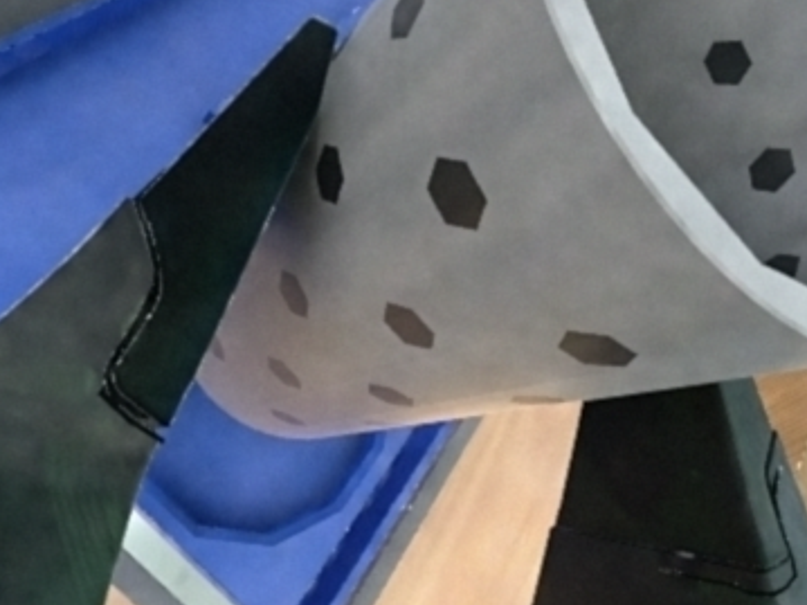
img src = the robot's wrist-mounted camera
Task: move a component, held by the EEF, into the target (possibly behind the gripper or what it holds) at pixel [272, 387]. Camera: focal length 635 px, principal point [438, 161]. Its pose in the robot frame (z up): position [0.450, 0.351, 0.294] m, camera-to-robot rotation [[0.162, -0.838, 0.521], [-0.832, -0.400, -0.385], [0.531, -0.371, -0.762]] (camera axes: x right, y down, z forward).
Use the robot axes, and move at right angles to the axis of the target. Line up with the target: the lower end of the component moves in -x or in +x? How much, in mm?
15 mm -x
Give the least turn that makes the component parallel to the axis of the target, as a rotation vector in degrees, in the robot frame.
[0, -1, 0]
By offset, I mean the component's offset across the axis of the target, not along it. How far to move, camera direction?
5 mm toward the camera.
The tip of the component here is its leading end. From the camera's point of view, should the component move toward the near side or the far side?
Toward the near side.
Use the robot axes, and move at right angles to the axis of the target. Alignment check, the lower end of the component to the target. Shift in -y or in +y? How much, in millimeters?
6 mm -y
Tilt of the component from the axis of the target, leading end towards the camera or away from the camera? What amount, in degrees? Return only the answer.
1° towards
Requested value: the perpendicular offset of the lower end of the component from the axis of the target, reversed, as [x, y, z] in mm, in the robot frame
[-15.3, -6.3, 0.0]
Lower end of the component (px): [311, 295]
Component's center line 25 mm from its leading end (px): [362, 265]
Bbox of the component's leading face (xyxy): [172, 172, 424, 438]
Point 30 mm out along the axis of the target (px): [320, 373]
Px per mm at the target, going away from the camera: 4.1
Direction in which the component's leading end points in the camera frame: [-0.54, 0.38, 0.75]
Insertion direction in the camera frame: [-0.53, 0.37, 0.76]
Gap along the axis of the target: 30 mm
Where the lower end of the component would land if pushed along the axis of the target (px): [267, 319]
